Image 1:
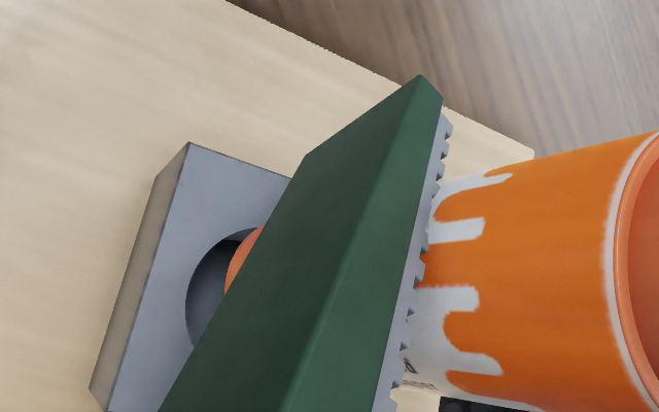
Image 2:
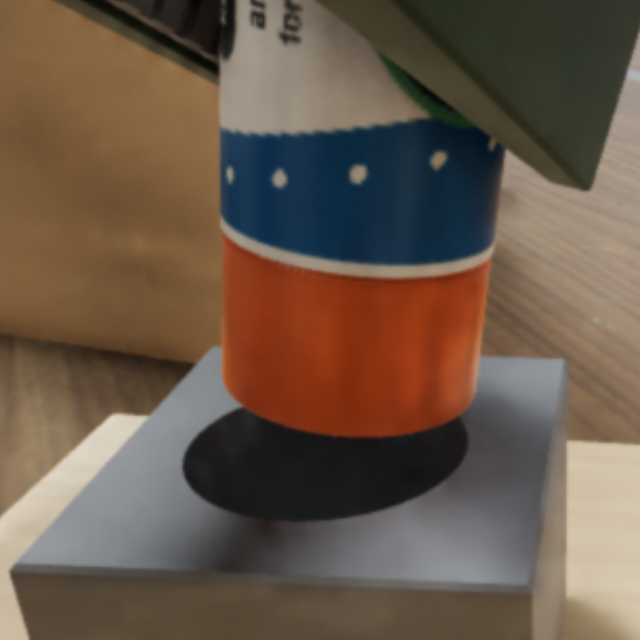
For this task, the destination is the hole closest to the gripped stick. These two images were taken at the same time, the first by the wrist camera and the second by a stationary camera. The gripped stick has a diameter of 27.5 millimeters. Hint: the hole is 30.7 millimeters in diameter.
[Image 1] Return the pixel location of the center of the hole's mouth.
[265, 307]
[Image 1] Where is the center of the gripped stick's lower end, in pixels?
[292, 291]
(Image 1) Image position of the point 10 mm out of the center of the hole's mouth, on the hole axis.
[283, 307]
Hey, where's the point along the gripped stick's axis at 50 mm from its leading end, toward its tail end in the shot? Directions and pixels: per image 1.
[486, 285]
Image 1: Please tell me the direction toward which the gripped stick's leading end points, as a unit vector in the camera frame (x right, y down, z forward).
[-0.52, 0.12, 0.85]
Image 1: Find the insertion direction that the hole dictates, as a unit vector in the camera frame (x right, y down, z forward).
[-0.39, 0.14, 0.91]
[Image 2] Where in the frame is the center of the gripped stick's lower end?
[352, 380]
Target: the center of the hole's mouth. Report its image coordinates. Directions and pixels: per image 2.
[329, 445]
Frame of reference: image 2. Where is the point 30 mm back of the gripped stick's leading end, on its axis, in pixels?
[368, 103]
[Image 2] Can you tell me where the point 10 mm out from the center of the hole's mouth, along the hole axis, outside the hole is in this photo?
[319, 363]
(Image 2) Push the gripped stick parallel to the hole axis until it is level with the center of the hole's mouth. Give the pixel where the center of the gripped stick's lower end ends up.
[357, 431]
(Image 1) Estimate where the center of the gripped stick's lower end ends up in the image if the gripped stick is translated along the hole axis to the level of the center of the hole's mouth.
[281, 292]
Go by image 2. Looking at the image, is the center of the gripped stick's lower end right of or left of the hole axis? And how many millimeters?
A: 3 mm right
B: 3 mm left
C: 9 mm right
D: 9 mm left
A
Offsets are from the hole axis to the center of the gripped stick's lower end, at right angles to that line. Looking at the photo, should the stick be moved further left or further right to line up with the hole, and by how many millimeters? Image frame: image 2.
Further left, 3 mm
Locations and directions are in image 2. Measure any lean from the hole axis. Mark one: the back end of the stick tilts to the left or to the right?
right
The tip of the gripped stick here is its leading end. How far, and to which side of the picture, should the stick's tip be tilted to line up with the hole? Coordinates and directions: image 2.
8° to the right
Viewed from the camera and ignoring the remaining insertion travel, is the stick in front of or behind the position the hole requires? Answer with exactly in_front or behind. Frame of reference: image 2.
behind
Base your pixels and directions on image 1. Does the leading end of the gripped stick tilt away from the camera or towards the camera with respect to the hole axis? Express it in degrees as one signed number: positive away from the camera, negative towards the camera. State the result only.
-8
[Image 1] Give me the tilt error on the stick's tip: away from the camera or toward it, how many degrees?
Toward the camera, 8°
